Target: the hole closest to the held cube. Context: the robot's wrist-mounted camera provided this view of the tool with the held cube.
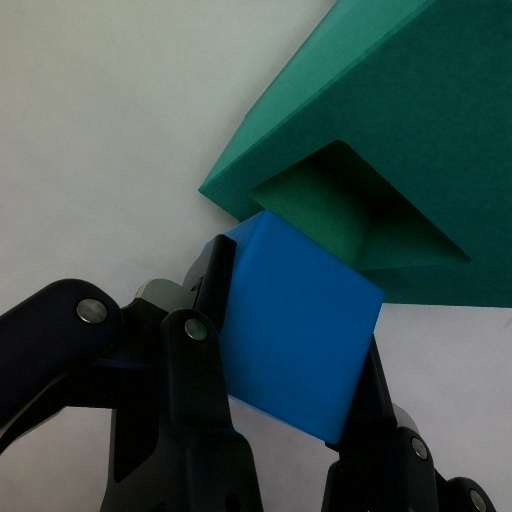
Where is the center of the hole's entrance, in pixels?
(344, 223)
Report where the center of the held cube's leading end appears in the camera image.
(288, 263)
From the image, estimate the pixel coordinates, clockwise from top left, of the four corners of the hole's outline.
(244, 193), (339, 137), (474, 261), (347, 271)
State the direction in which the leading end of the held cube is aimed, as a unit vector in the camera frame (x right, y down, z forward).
[0.40, -0.84, 0.37]
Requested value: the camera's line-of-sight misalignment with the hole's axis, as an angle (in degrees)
62
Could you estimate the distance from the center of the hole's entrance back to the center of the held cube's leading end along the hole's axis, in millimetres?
11.1
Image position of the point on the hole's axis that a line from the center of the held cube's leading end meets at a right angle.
(330, 253)
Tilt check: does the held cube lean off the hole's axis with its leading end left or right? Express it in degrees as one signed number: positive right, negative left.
-4
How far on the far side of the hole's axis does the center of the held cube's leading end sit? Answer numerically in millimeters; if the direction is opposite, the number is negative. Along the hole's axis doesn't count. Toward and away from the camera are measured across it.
+24.6
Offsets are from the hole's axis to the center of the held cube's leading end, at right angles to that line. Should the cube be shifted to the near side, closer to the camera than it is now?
Yes
